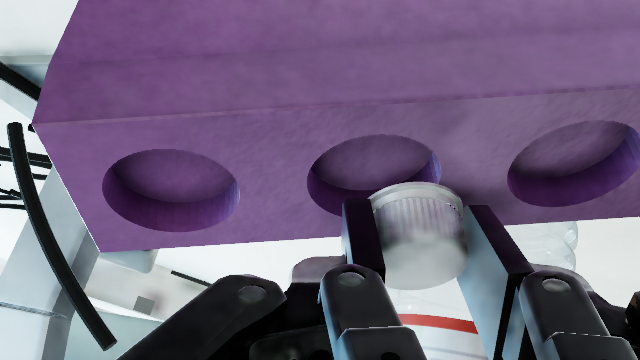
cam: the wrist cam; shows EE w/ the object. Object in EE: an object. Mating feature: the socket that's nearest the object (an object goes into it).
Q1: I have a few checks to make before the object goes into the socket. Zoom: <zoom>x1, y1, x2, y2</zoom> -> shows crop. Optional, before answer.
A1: <zoom>240, 60, 540, 360</zoom>
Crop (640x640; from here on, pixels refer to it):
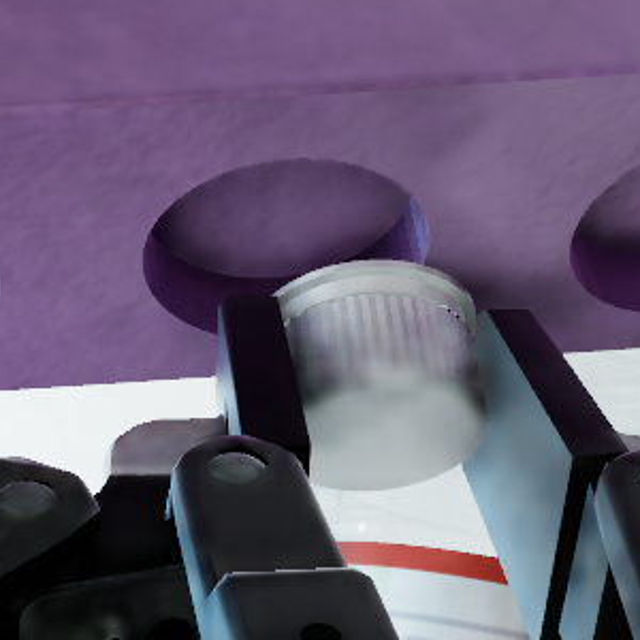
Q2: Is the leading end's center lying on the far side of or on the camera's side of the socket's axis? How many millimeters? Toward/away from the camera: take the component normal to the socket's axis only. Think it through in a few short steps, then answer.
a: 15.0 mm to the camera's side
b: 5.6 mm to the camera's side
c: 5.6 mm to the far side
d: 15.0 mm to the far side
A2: Leading end at (362, 325), socket at (285, 256)
Gap along the axis ≈ 0.5 mm
Pushed straight in, it lands at (361, 322)
Its miss has a component of 76.0 px away from the camera
Scale that way ≈ 5.07 px/mm
Offset = 76.0 / 5.07 = 15.0 mm
So: d
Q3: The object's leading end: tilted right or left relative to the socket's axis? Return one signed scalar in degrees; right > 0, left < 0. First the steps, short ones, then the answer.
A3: Leading end at (362, 325)
10 mm back along its center line: (372, 394)
If it were straight, that would be at (374, 394)
The difference has a component of 2.2 px left
At about 8.56 px/mm, that's 2.2 / 8.56 = 0.3 mm
Its rear end leans asin(0.3 / 10) = 2° that way, so its leading end points right
So: +2
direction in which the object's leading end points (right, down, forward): [-0.03, -0.78, 0.62]
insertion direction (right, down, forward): [-0.06, -0.78, 0.63]
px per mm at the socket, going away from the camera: 5.4
